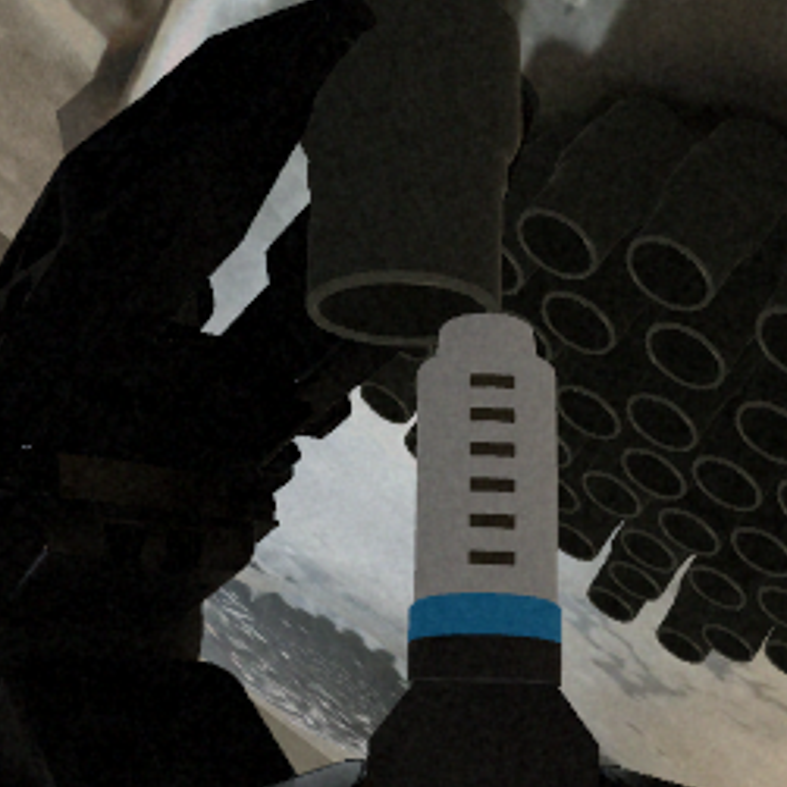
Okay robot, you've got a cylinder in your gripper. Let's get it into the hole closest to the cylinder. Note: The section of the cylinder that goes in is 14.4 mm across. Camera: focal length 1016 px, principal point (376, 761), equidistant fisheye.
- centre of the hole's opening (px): (402, 315)
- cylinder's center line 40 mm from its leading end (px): (484, 703)
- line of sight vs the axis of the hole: 68°
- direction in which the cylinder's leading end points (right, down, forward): [0.02, -1.00, 0.01]
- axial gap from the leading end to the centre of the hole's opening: 1.8 mm
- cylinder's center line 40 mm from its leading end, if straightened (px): (478, 704)
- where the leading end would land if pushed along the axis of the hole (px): (486, 317)
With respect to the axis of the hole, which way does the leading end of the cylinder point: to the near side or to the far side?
far side
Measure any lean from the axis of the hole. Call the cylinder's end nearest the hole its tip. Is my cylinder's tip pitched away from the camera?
Yes.
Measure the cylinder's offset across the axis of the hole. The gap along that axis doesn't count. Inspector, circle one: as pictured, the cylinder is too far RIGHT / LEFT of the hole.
Right
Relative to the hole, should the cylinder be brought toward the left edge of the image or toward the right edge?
It should be brought toward the left edge.
